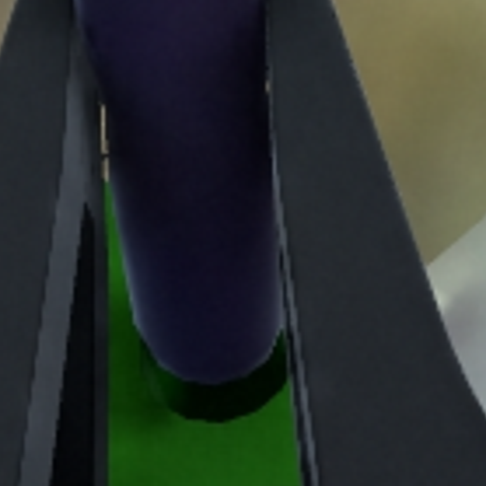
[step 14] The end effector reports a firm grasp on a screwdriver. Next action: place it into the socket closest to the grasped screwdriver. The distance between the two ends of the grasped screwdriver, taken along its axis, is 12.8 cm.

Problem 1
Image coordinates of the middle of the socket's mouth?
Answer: (216, 346)
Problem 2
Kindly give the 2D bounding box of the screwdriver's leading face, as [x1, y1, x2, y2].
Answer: [145, 275, 279, 392]
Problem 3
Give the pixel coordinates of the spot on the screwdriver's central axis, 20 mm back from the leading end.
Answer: (196, 195)
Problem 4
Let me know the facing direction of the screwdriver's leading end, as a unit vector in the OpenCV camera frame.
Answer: [0.11, 0.63, 0.77]
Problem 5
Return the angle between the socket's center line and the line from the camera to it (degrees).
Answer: 27 deg
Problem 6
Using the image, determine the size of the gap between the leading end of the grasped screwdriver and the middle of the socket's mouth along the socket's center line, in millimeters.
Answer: 3.2 mm
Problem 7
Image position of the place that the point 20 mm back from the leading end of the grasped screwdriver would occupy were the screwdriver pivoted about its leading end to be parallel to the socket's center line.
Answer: (174, 217)
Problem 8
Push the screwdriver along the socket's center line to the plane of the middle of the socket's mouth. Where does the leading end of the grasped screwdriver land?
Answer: (217, 348)
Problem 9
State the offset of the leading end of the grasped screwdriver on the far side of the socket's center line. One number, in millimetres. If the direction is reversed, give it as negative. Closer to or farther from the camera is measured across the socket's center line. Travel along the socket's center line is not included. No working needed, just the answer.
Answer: -0.2
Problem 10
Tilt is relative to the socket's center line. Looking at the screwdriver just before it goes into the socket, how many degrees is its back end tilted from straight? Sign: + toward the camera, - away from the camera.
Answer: -4°
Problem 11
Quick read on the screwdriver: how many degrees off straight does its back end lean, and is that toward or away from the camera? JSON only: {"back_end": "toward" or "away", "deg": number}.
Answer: {"back_end": "away", "deg": 4}
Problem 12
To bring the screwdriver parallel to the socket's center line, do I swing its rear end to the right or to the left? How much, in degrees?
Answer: Left, 6 deg
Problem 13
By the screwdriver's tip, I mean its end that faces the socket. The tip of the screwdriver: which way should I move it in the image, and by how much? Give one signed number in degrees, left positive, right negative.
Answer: -6°
